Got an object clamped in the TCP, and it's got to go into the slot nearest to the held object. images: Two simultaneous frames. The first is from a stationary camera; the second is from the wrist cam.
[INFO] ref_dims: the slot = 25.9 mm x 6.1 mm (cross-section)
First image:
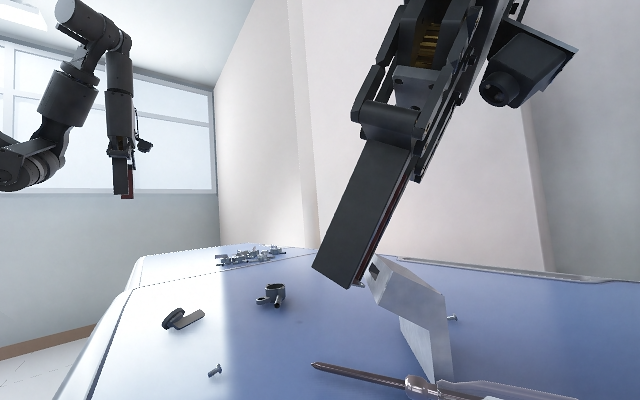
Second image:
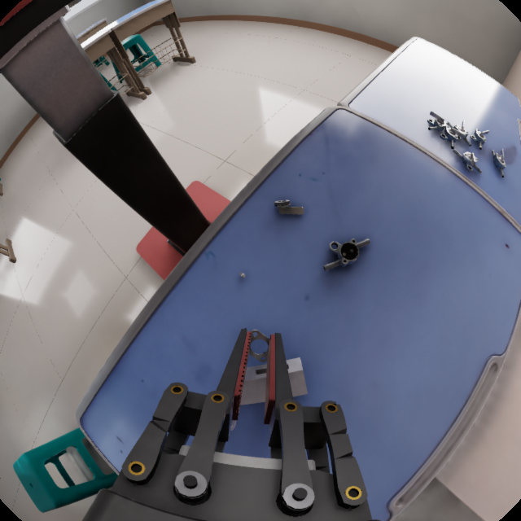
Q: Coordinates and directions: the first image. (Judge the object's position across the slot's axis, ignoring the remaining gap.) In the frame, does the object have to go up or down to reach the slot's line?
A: It has to go up in the frame.
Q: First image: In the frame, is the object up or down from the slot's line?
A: It's down from the line in the frame.
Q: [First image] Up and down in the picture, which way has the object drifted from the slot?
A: Down
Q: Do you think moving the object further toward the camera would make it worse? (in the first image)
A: Yes
